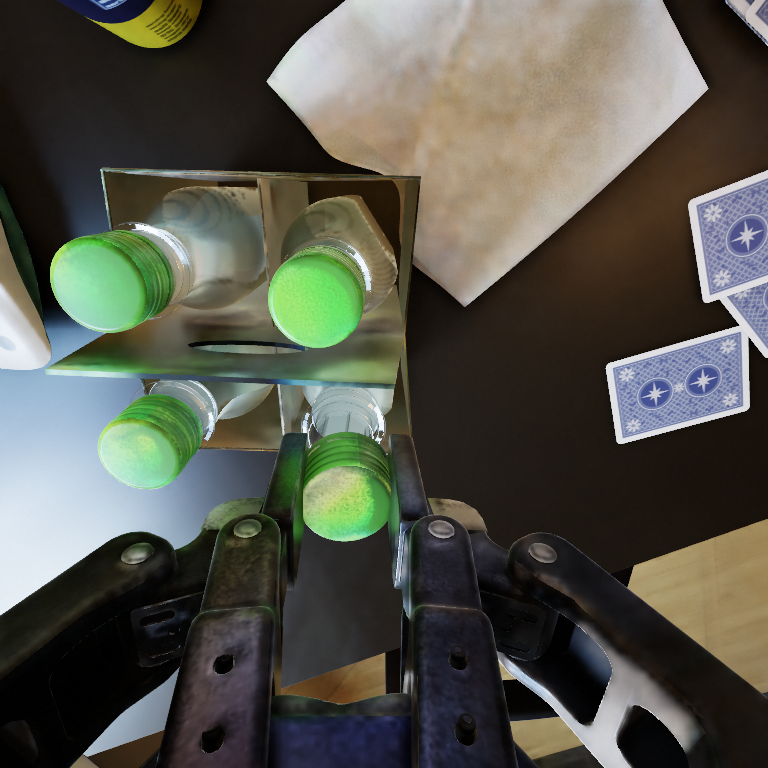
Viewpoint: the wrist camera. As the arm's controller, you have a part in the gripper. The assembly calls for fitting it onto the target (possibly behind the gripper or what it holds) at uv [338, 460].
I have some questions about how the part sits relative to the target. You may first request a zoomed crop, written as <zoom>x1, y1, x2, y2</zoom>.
<zoom>280, 400, 410, 530</zoom>
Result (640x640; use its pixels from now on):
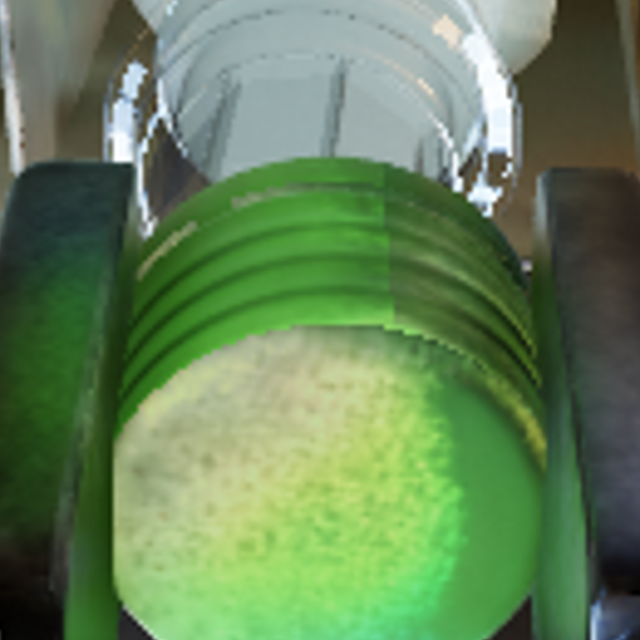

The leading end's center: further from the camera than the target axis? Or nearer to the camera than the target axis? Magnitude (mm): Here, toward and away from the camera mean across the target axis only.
0.6 mm nearer

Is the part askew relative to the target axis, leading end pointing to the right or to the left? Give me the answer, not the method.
left

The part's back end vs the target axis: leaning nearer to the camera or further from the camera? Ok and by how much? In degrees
1 deg further

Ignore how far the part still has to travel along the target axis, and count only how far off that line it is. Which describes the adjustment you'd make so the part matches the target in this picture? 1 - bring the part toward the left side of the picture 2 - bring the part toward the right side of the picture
1

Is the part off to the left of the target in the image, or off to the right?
It's off to the right.

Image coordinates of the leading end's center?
[324, 336]

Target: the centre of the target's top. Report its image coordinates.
[287, 295]

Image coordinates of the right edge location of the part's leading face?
[534, 354]

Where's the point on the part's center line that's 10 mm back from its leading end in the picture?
[327, 438]

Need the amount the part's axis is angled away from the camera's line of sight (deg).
35

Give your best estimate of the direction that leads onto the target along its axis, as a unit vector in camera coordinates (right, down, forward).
[0.00, -0.39, 0.92]

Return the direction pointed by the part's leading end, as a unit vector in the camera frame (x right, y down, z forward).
[-0.09, -0.41, 0.91]

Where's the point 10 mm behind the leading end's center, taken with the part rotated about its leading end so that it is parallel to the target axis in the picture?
[311, 434]

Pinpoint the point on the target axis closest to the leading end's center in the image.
[280, 338]

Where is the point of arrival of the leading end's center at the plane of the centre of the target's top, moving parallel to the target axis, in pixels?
[330, 293]

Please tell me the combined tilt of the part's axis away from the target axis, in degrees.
5
